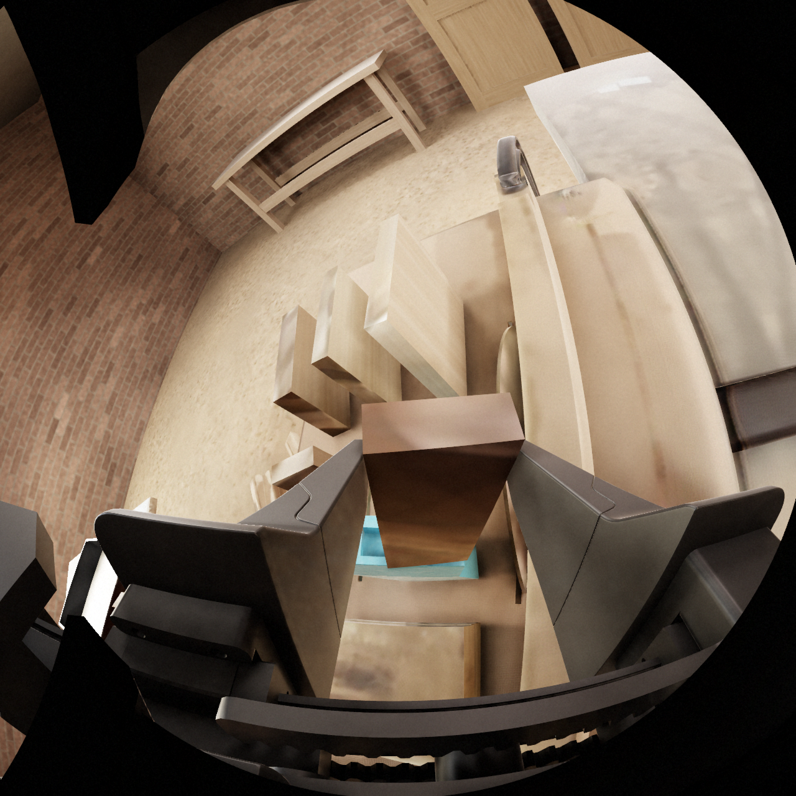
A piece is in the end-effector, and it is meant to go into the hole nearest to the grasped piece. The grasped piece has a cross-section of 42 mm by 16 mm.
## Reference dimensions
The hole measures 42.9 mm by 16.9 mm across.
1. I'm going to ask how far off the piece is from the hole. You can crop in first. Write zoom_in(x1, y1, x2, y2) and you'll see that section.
zoom_in(300, 360, 580, 640)
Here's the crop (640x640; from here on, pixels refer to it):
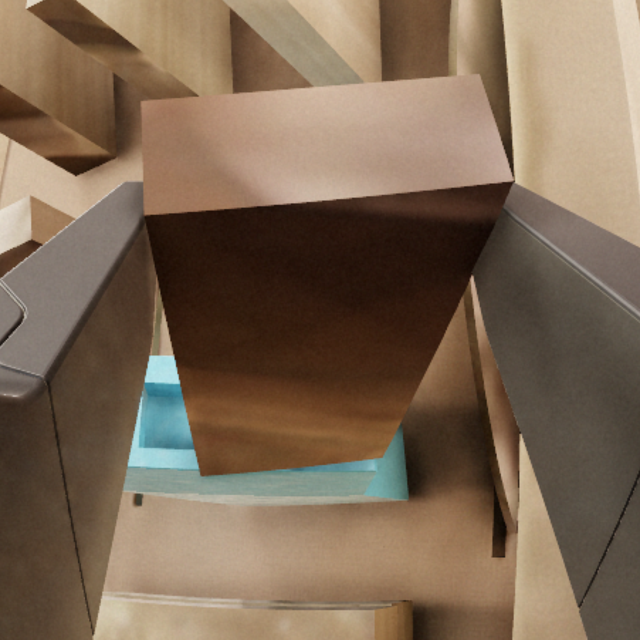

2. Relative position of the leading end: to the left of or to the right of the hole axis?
Right

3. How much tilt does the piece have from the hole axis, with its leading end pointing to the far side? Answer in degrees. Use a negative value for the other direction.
-1

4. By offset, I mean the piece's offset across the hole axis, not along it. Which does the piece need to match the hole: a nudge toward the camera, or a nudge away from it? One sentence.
It needs a nudge away from the camera.

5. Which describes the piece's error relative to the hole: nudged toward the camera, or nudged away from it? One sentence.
It's nudged toward the camera.

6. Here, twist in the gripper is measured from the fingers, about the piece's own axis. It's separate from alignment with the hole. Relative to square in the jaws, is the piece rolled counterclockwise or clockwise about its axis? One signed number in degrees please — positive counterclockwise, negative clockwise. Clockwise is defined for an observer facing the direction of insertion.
4

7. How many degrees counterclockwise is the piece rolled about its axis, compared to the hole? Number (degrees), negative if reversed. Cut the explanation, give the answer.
6

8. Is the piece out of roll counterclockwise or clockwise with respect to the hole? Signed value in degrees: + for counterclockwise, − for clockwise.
6
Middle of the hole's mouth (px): (229, 417)
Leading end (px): (288, 436)
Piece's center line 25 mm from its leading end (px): (293, 402)
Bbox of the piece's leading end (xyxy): [196, 394, 382, 476]
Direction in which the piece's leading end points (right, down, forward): [0.03, 0.63, 0.77]
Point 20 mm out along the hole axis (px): (227, 391)
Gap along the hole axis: 4.8 mm
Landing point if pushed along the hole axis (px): (287, 441)
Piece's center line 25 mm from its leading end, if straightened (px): (293, 403)
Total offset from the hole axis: 15.2 mm
